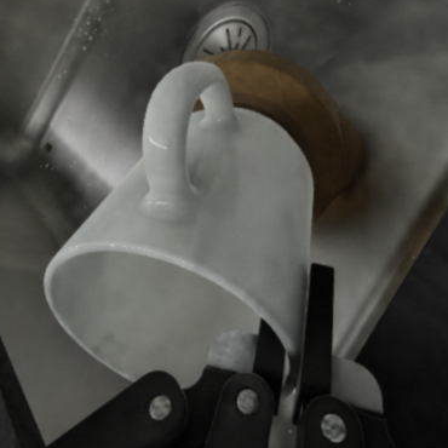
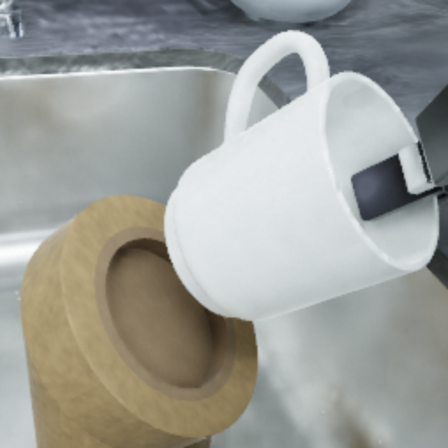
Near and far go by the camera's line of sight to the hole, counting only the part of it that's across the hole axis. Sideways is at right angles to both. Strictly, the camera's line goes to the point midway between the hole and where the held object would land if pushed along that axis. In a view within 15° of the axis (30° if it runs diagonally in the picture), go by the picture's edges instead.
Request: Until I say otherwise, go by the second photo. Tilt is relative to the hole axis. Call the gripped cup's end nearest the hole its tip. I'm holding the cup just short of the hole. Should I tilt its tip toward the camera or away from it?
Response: Toward the camera.
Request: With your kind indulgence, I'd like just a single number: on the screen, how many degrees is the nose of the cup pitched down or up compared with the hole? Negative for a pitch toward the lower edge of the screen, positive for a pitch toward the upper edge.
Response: +5°
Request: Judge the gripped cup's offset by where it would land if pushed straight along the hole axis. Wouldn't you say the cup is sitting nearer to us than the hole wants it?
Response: No
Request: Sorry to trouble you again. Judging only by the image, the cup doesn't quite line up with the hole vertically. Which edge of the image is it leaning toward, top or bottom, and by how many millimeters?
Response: Top, 14.1 mm
